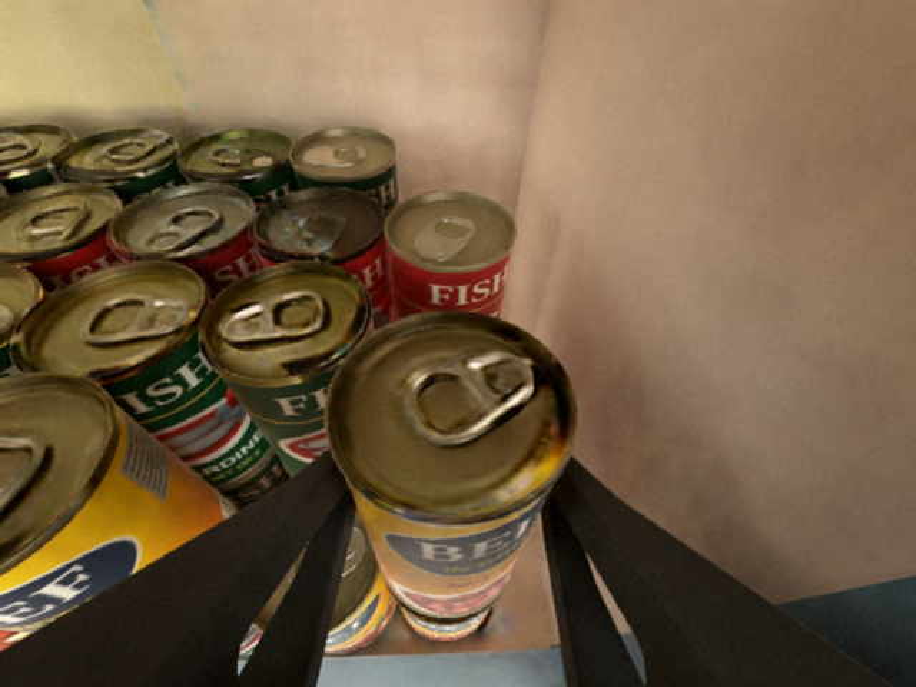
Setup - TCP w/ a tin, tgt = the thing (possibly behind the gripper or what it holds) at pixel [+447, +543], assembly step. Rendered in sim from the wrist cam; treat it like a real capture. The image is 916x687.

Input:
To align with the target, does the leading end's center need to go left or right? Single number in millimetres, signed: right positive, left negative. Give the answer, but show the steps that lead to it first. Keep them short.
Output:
Leading end at [447, 533], target at [447, 543]
Gap along the axis ≈ 14.7 mm
Pushed straight on, it lands at [447, 543]
Its miss has a component of 0.3 px right
Scale that way ≈ 2.53 px/mm
Offset = 0.3 / 2.53 = 0.1 mm
Answer: -0.1
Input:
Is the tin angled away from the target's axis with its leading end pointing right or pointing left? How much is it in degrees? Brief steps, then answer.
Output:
Leading end at [447, 533]
50 mm back along its center line: [449, 471]
If it were straight, that would be at [449, 481]
The difference has a component of 0.2 px right
At about 3.63 px/mm, that's 0.2 / 3.63 = 0.1 mm
Its upper end leans asin(0.1 / 50) = 0° that way
Answer: 0°
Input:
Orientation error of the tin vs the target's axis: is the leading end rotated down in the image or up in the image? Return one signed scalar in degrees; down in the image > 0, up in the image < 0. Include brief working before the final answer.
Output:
Leading end at [447, 533]
50 mm back along its center line: [449, 471]
If it were straight, that would be at [449, 481]
The difference has a component of 10.0 px up in the image
At about 3.55 px/mm, that's 10.0 / 3.55 = 2.8 mm
Its upper end leans asin(2.8 / 50) = 3° that way, so its leading end points down in the image
Answer: 3
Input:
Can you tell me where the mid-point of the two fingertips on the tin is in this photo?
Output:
[450, 452]
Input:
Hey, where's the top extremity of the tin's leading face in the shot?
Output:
[448, 465]
